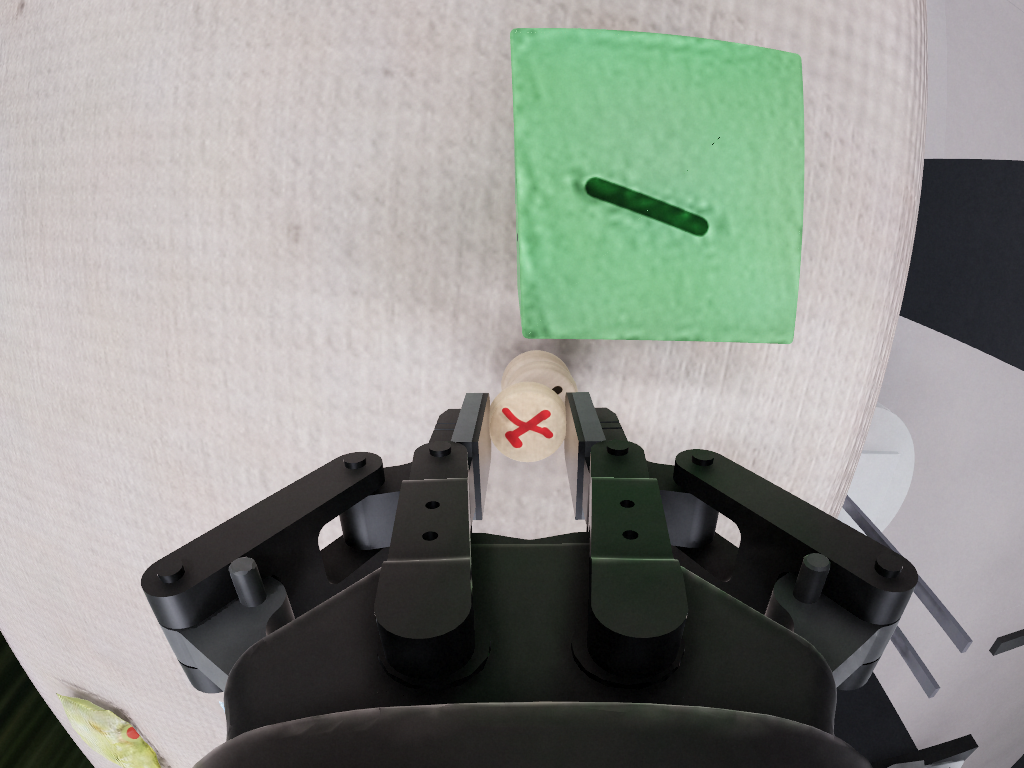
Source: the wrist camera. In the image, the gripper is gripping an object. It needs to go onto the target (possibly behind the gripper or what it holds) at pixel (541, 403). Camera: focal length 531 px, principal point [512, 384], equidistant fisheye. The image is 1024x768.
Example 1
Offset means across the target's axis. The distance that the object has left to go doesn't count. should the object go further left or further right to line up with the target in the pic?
further right
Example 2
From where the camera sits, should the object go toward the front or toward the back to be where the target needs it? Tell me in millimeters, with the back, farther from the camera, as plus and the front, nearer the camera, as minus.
-2 mm
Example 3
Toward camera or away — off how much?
2 mm away from the camera.
